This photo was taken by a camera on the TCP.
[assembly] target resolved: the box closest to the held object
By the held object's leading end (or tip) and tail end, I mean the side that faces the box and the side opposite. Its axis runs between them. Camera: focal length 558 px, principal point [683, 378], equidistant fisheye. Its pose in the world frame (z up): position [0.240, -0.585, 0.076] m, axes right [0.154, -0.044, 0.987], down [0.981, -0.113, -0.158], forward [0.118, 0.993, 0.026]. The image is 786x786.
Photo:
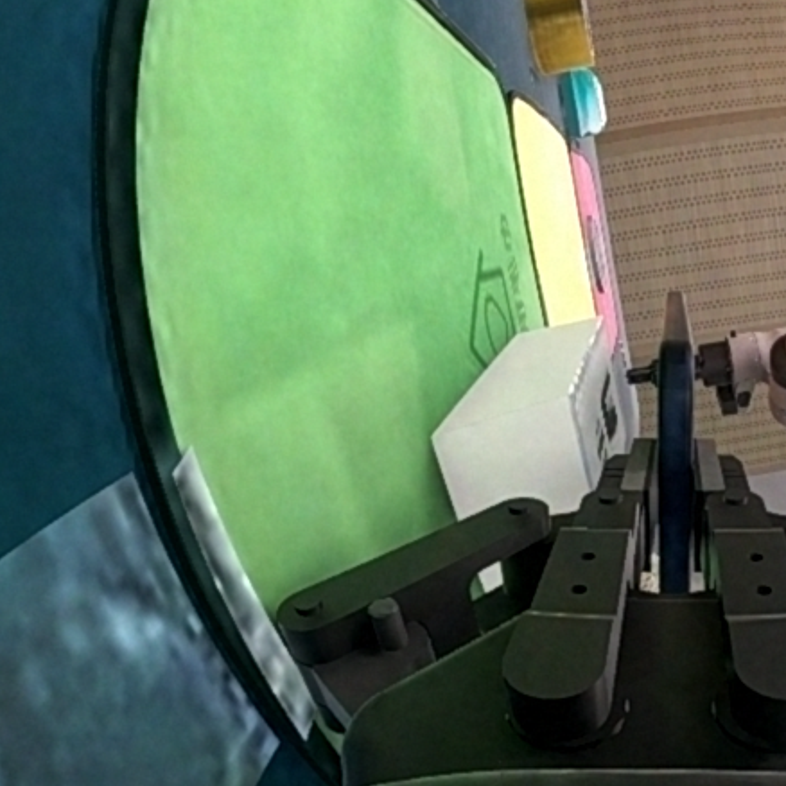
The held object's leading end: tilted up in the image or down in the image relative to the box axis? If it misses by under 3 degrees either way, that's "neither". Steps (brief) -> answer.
Leading end at [663, 411]
10 mm back along its center line: [688, 411]
If it were straight, that would be at [688, 407]
The difference has a component of 4.2 px down in the image
At about 2.49 px/mm, that's 4.2 / 2.49 = 1.7 mm
Its tail end leans asin(1.7 / 10) = 10° that way, so its leading end points up in the image
=> up
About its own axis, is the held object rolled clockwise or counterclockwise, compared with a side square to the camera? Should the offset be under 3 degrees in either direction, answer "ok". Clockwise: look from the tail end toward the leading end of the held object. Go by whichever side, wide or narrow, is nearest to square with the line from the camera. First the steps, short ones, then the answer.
Across its leading end, its midline runs from [663, 504] to [664, 307]
Square to the camera, that would run from [662, 514] to [664, 308]
So it's rolled about 18° counterclockwise
=> counterclockwise
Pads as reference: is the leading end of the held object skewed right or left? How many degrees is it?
left, 90 degrees
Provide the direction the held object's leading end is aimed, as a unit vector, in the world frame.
[-0.17, 0.03, -0.99]
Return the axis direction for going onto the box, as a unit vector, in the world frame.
[0.00, 0.00, -1.00]
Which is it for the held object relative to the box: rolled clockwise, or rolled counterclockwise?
clockwise
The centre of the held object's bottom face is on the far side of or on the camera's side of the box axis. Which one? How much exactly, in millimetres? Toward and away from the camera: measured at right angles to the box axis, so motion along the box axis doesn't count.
Can't tell exactly from this view: somewhere between 14.0 mm to the camera's side and 10.0 mm to the far side. I'd look again from closer, or from another side.
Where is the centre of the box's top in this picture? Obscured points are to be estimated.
[607, 420]
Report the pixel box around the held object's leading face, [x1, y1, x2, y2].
[657, 288, 667, 636]
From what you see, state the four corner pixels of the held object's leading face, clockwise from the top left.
[667, 288], [666, 435], [658, 636], [657, 351]
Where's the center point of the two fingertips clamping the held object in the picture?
[673, 479]
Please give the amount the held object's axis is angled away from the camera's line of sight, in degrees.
89 degrees
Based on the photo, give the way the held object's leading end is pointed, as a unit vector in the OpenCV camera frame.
[-1.00, -0.01, -0.02]
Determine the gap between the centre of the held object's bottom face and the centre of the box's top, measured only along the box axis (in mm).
22.5 mm
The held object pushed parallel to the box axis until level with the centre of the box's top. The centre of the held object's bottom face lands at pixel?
[608, 420]
